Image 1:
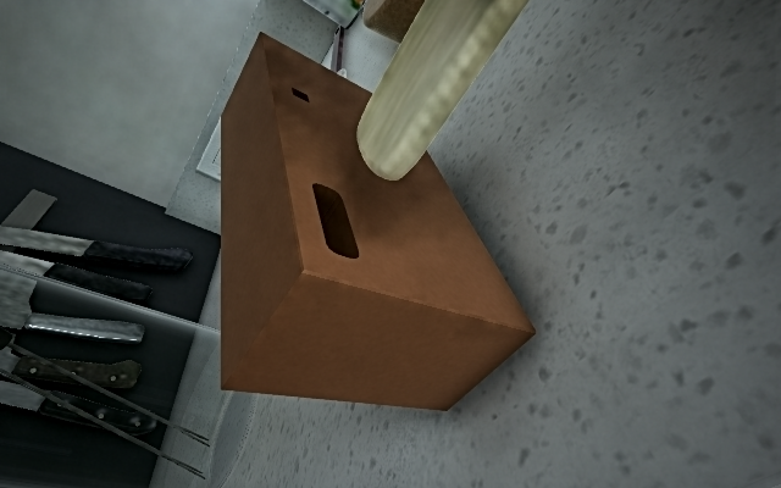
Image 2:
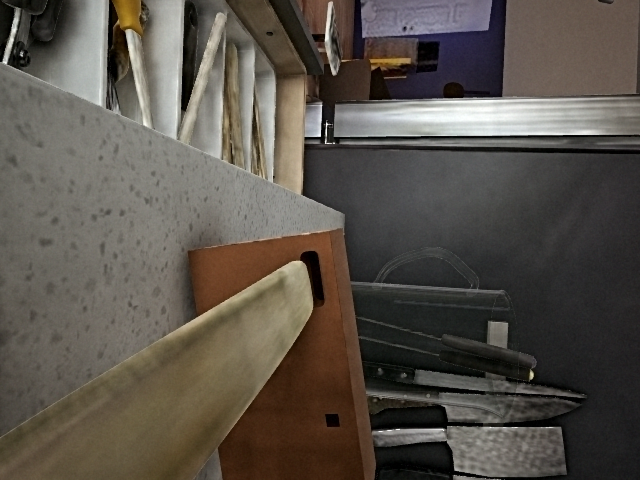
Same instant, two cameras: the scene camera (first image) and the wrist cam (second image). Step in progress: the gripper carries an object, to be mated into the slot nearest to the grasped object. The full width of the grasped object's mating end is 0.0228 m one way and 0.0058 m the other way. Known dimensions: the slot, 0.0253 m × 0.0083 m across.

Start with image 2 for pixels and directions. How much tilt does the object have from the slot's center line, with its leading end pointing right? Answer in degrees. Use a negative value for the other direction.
-0.8

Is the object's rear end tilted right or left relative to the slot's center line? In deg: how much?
Right, 0.8 deg

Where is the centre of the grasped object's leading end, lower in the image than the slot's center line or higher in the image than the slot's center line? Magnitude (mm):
Higher, 0.6 mm

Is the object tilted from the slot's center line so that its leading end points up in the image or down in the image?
Up

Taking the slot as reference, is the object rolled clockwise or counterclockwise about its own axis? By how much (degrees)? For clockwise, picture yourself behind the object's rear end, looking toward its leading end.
Counterclockwise, 2.0 deg

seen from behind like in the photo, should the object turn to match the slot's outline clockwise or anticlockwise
clockwise
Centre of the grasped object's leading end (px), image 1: (370, 164)
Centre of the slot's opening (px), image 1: (334, 218)
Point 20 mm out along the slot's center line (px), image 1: (383, 148)
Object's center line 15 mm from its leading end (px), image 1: (410, 102)
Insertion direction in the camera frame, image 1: [-0.55, 0.70, 0.46]
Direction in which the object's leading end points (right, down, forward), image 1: [-0.53, 0.73, 0.42]
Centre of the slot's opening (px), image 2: (312, 279)
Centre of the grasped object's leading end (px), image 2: (304, 284)
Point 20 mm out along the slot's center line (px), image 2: (301, 287)
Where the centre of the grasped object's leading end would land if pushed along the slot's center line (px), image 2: (313, 278)
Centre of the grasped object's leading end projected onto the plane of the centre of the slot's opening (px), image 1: (332, 219)

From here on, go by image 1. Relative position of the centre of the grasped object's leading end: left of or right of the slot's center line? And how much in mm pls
Left, 0.3 mm
